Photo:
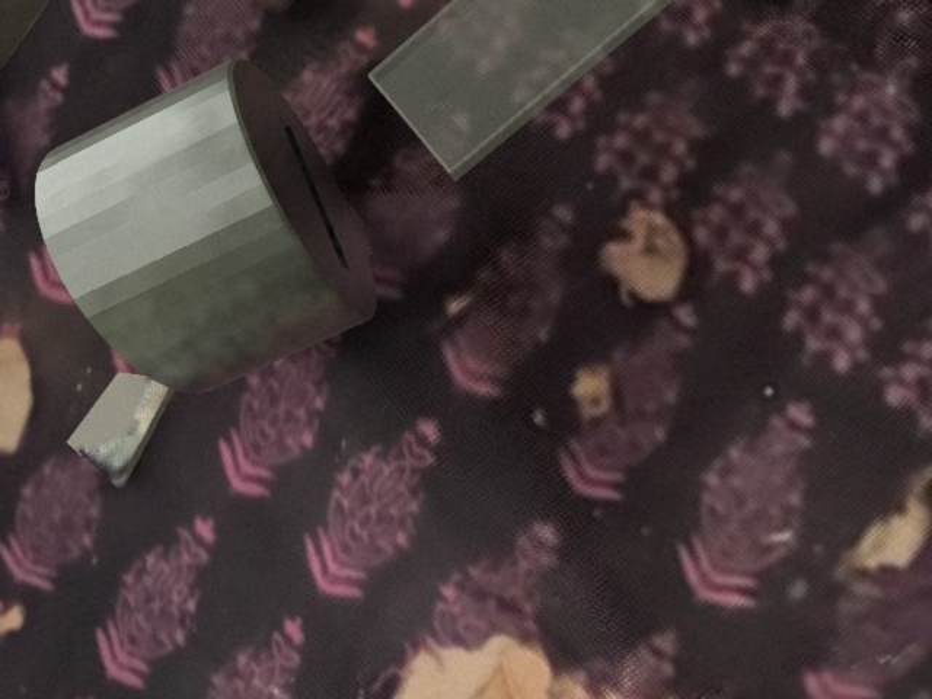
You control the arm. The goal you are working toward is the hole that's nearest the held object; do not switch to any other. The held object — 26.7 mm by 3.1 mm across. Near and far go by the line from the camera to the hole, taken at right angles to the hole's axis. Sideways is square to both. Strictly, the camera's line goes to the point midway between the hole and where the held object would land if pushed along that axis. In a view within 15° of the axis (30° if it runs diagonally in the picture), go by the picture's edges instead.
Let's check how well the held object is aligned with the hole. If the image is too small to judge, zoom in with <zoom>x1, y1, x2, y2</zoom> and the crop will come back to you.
<zoom>130, 0, 700, 570</zoom>
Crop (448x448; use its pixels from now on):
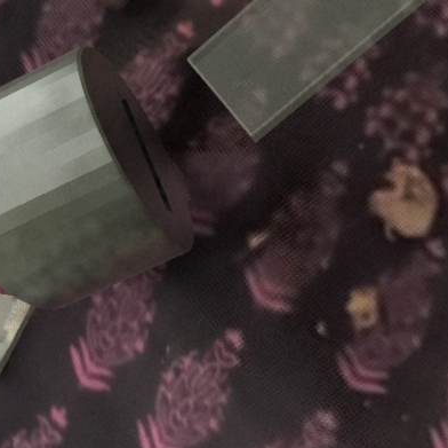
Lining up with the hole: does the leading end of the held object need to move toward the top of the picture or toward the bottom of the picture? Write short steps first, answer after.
Leading end at (219, 99), hole at (145, 152)
Gap along the axis ≈ 19.6 mm
Pushed straight in, it lands at (139, 138)
Its miss has a component of 15.8 px toward the top of the picture
Scale that way ≈ 4.82 px/mm
Offset = 15.8 / 4.82 = 3.3 mm
=> down
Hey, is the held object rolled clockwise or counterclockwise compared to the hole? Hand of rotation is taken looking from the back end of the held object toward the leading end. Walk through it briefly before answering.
Across its leading end, its midline runs from (189, 62) to (253, 139)
Matched to the hole, that would run from (182, 53) to (257, 146)
So it's rolled about 17° clockwise
=> clockwise
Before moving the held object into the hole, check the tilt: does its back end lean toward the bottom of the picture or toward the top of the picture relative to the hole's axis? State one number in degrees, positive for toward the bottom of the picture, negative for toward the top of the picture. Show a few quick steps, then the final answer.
Leading end at (219, 99)
30 mm back along its center line: (329, 5)
If it were straight, that would be at (349, 37)
The difference has a component of 38.1 px toward the top of the picture
At about 5.18 px/mm, that's 38.1 / 5.18 = 7.4 mm
Its back end leans asin(7.4 / 30) = 14° that way, so its leading end points toward the bottom of the picture
=> -14
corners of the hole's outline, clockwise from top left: (116, 90), (125, 98), (173, 213), (166, 210)
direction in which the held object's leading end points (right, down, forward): [-0.78, 0.62, 0.10]
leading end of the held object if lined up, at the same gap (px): (226, 114)
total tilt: 15°
